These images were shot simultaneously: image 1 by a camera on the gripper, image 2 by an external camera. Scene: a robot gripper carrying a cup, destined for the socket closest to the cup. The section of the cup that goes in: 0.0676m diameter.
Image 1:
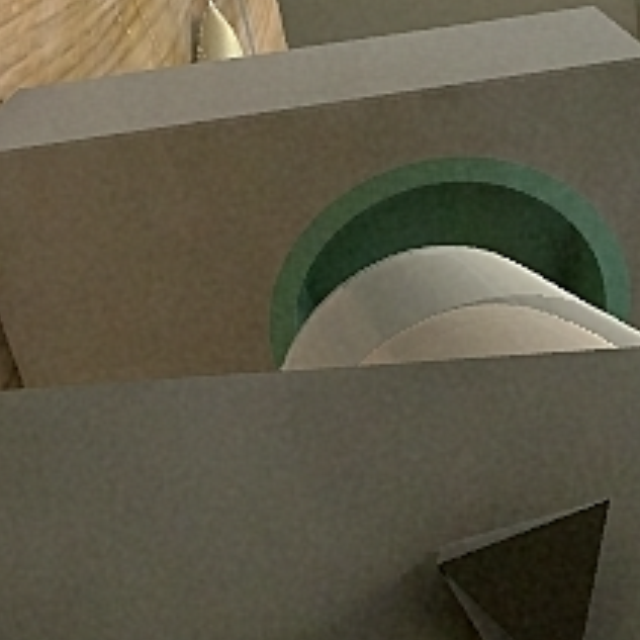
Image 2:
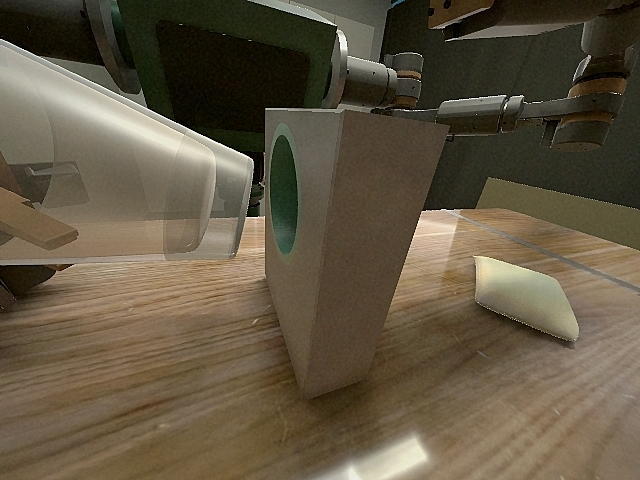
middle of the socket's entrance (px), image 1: [452, 322]
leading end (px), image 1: [425, 385]
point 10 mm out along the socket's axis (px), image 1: [459, 351]
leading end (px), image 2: [243, 209]
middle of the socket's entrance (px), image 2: [280, 197]
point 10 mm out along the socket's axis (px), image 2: [263, 197]
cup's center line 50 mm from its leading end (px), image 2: [141, 188]
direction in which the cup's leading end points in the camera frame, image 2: [0.91, 0.17, 0.39]
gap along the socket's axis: 21 mm
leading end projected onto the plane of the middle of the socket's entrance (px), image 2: [279, 209]
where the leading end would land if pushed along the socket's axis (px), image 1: [415, 318]
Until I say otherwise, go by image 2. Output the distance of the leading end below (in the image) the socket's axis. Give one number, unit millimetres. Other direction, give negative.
7
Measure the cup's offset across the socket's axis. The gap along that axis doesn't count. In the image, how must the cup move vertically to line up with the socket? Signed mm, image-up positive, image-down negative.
+7 mm
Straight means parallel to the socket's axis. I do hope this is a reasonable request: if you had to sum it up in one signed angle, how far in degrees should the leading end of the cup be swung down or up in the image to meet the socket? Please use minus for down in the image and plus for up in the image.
+14°
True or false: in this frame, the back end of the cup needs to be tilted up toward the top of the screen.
False
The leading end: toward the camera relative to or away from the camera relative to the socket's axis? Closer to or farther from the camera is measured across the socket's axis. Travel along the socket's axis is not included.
away
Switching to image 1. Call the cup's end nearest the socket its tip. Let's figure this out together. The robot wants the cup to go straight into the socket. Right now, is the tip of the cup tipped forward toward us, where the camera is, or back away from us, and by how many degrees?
Back away from us, 5 degrees.
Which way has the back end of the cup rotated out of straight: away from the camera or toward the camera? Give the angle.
Toward the camera, 5°
